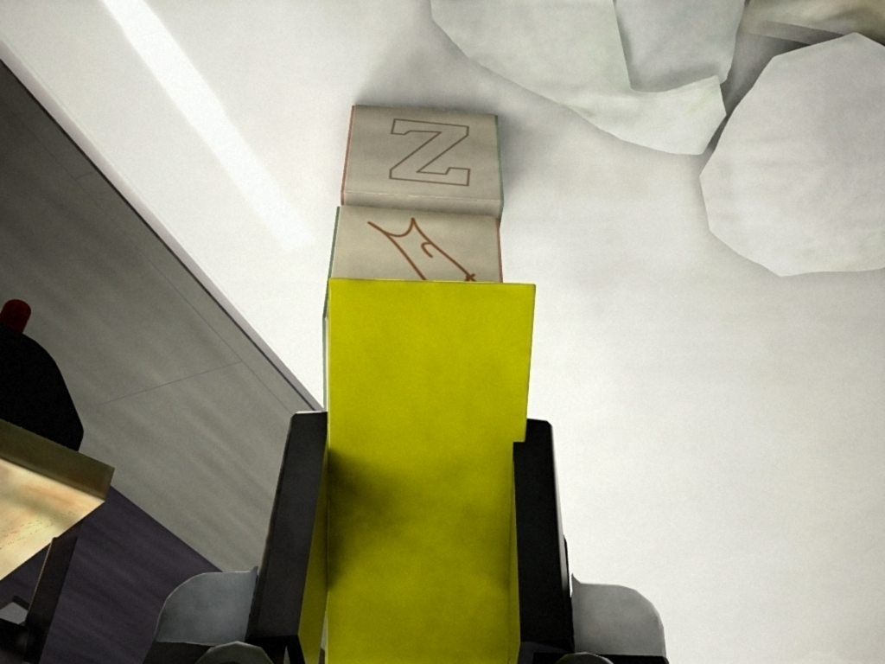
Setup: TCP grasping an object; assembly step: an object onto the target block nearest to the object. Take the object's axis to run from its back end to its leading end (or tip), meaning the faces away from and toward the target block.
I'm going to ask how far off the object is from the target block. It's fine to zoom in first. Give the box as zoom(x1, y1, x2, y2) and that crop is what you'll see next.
zoom(170, 134, 700, 664)
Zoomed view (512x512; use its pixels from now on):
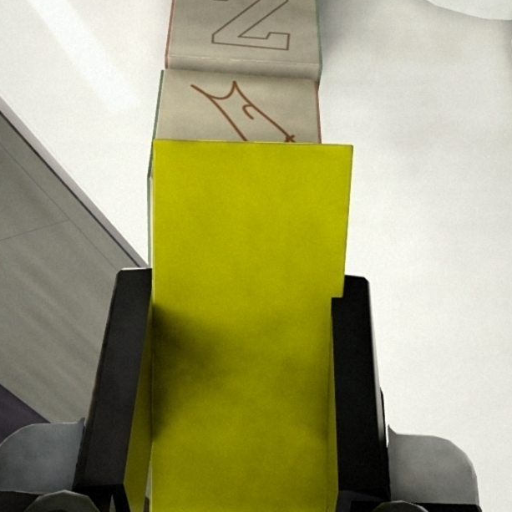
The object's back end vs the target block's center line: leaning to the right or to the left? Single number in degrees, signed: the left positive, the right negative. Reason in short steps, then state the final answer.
Leading end at (248, 287)
20 mm back along its center line: (245, 380)
If it were straight, that would be at (246, 393)
The difference has a component of 2.1 px to the left
At about 6.53 px/mm, that's 2.1 / 6.53 = 0.3 mm
Its back end leans asin(0.3 / 20) = 1° that way, so its leading end points to the right
Answer: 1
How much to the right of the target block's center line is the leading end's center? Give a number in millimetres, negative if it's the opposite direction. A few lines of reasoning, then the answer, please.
Leading end at (248, 287), target block at (231, 238)
Gap along the axis ≈ 12.6 mm
Pushed straight on, it lands at (249, 231)
Its miss has a component of 17.9 px to the right
Scale that way ≈ 5.48 px/mm
Offset = 17.9 / 5.48 = 3.3 mm
Answer: 3.3
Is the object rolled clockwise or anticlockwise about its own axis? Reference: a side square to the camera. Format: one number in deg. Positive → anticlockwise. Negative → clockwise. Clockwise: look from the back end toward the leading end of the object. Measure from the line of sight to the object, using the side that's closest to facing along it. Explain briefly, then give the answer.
Across its leading end, its midline runs from (160, 285) to (335, 290)
Square to the camera, that would run from (160, 285) to (335, 290)
So it's rolled about 0°
Answer: 0
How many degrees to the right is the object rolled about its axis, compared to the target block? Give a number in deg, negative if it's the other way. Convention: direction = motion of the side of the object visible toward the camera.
-3
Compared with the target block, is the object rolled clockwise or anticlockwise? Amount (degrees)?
Anticlockwise, 3°
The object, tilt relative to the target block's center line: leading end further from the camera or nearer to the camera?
Further
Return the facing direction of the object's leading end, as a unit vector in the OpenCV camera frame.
[0.01, -0.61, 0.79]
